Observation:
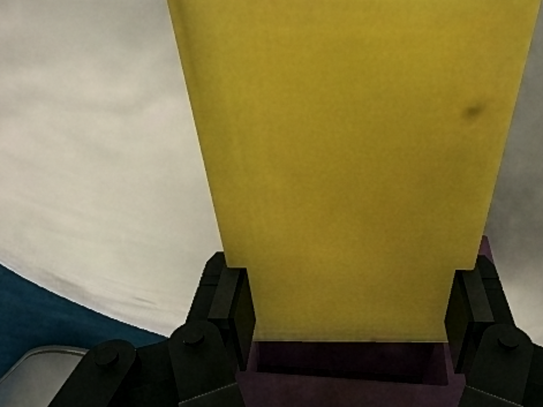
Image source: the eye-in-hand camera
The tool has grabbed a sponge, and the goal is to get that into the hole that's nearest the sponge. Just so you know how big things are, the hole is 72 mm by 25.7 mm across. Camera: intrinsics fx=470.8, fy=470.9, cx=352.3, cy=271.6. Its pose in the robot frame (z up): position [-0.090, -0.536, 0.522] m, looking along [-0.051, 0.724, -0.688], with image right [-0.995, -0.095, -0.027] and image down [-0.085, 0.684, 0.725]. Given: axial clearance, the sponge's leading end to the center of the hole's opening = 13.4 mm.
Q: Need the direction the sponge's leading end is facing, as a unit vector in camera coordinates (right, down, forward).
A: [-0.01, 0.74, 0.68]
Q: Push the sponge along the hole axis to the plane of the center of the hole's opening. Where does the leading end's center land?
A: x=346, y=338
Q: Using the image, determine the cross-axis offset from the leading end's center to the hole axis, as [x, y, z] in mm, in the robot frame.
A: [-0.1, 0.0, 3.9]
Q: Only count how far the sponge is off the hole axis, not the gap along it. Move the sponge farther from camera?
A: No
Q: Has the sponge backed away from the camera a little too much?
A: Yes
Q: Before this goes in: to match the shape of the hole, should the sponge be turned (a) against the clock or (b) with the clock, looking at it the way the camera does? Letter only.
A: b
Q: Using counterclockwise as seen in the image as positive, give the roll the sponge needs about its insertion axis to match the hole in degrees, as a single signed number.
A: -2
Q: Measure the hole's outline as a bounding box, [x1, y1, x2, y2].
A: [239, 311, 448, 386]
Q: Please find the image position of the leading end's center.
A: x=350, y=316
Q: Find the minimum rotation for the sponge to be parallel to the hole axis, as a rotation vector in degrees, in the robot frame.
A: [-4, 0, -5]
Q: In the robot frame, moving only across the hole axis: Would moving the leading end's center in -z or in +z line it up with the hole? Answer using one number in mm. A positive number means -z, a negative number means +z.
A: -4
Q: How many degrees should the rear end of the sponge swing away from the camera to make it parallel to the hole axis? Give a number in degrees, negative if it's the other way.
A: -4
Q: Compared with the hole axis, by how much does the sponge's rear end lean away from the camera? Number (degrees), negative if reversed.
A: 4
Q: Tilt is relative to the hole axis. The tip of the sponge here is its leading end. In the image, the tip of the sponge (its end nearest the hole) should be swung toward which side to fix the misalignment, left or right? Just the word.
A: left
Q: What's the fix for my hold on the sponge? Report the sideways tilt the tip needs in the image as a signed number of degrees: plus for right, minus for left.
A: -5°
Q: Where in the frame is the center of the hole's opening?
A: x=346, y=347
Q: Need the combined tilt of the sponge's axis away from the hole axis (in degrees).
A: 6°
